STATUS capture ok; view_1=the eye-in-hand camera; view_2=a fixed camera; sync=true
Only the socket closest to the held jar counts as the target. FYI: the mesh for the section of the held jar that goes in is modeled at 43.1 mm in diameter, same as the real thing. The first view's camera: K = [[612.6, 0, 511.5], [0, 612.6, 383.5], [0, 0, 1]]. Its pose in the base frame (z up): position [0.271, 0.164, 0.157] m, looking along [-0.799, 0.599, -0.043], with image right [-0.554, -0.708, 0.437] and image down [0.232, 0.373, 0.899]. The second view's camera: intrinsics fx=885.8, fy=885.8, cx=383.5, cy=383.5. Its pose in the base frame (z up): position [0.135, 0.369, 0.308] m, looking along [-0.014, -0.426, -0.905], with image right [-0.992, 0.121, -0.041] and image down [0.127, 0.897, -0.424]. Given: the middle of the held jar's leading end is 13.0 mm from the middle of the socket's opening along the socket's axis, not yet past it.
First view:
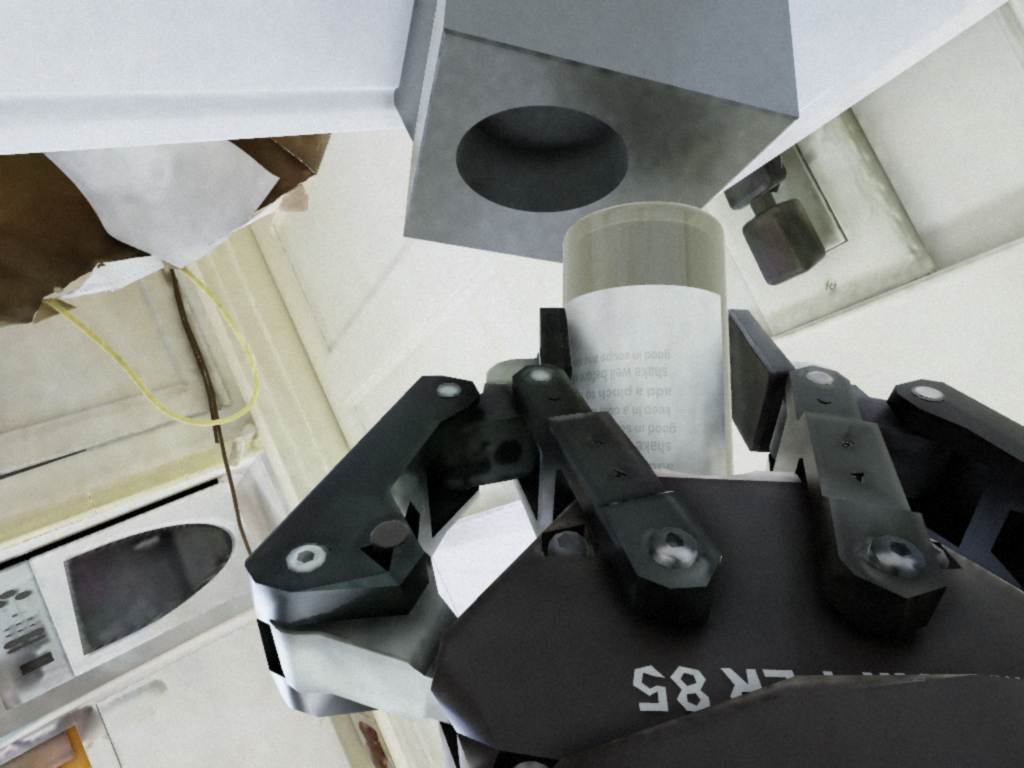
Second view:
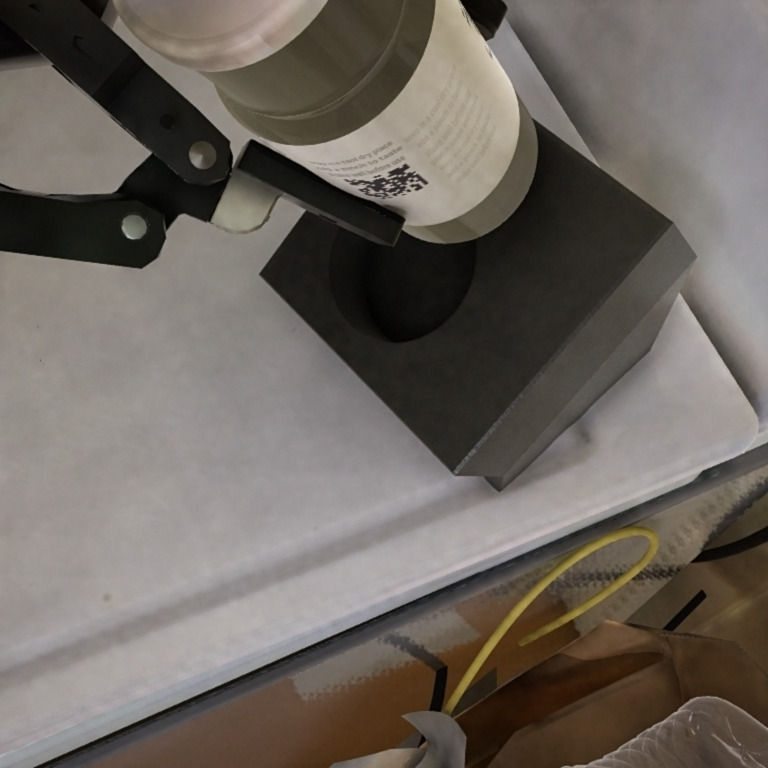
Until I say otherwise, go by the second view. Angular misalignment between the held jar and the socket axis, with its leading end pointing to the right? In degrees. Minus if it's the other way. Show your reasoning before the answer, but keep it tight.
Leading end at [456, 162]
50 mm back along its center line: [381, 86]
If it were straight, that would be at [359, 84]
The difference has a component of 21.5 px to the right
At about 4.43 px/mm, that's 21.5 / 4.43 = 4.9 mm
Its rear end leans asin(4.9 / 50) = 6° that way, so its leading end points to the left
Answer: -6
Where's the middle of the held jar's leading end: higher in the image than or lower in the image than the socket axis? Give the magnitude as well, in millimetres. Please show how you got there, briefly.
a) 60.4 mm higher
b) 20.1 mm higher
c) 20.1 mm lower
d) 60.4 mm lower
Leading end at [456, 162], socket at [399, 260]
Gap along the axis ≈ 13.0 mm
Pushed straight in, it lands at [475, 177]
Its miss has a component of 71.9 px toward the top of the picture
Scale that way ≈ 3.58 px/mm
Offset = 71.9 / 3.58 = 20.1 mm
Answer: b
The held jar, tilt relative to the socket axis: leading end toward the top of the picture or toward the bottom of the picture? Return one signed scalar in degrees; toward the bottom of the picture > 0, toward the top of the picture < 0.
-2
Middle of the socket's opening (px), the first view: [541, 166]
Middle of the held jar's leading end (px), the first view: [641, 234]
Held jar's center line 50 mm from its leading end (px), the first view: [643, 413]
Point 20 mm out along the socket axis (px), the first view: [539, 233]
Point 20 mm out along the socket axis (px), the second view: [364, 243]
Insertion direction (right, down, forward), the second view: [0.47, 0.10, 0.88]
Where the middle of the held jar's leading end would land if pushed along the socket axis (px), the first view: [641, 192]
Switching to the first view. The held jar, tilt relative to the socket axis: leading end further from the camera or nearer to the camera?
Nearer
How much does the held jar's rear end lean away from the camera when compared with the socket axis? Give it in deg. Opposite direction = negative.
6
